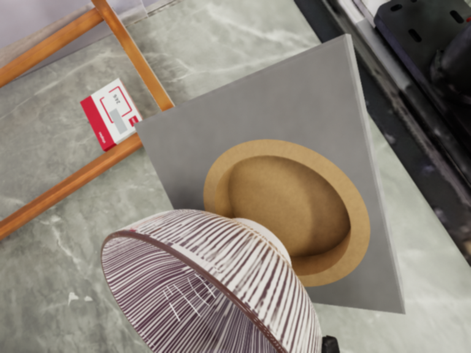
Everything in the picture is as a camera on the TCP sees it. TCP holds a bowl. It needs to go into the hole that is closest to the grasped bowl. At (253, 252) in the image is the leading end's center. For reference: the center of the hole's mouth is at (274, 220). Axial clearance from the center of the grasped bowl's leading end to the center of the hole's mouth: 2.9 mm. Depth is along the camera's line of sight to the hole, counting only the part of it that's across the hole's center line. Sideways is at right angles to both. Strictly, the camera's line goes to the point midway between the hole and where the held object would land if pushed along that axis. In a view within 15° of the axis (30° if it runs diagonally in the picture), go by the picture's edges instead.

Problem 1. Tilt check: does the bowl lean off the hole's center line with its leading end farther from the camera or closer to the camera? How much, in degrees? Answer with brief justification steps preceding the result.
Leading end at (253, 252)
50 mm back along its center line: (199, 323)
If it were straight, that would be at (208, 325)
The difference has a component of 4.3 px farther from the camera
At about 1.08 px/mm, that's 4.3 / 1.08 = 4.0 mm
Its back end leans asin(4.0 / 50) = 5° that way, so its leading end points closer to the camera
Answer: Closer, 5 degrees

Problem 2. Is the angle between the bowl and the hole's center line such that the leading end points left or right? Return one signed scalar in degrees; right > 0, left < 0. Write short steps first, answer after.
Leading end at (253, 252)
50 mm back along its center line: (199, 323)
If it were straight, that would be at (208, 325)
The difference has a component of 8.7 px left
At about 2.27 px/mm, that's 8.7 / 2.27 = 3.8 mm
Its back end leans asin(3.8 / 50) = 4° that way, so its leading end points right
Answer: 4

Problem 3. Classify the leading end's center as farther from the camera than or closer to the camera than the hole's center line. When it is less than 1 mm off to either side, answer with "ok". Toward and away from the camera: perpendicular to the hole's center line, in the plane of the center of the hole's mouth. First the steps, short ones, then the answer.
Leading end at (253, 252), hole at (274, 220)
Gap along the axis ≈ 2.9 mm
Pushed straight in, it lands at (254, 248)
Its miss has a component of 34.4 px farther from the camera
Scale that way ≈ 1.26 px/mm
Offset = 34.4 / 1.26 = 27.3 mm
Answer: Farther

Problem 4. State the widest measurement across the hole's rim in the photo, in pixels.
144 px

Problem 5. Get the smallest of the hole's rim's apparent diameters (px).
109 px

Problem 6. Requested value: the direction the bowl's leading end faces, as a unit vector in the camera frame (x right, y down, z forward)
[0.54, -0.44, 0.72]
